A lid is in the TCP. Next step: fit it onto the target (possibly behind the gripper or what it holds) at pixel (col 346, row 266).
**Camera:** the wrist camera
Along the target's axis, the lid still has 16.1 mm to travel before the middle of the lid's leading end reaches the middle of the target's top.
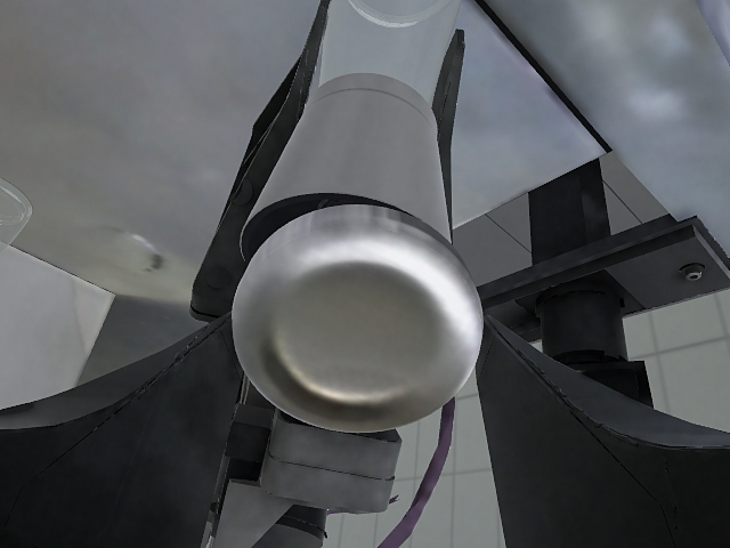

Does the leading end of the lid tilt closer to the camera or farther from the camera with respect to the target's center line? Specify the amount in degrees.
28° farther

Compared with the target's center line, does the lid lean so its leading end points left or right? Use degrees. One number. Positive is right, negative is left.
-2
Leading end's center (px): [358, 316]
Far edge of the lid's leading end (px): [344, 406]
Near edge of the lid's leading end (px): [374, 205]
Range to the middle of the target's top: 15.8 cm
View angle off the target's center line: 56°
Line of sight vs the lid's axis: 33°
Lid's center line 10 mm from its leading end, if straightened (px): [353, 349]
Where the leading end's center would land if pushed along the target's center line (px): [365, 267]
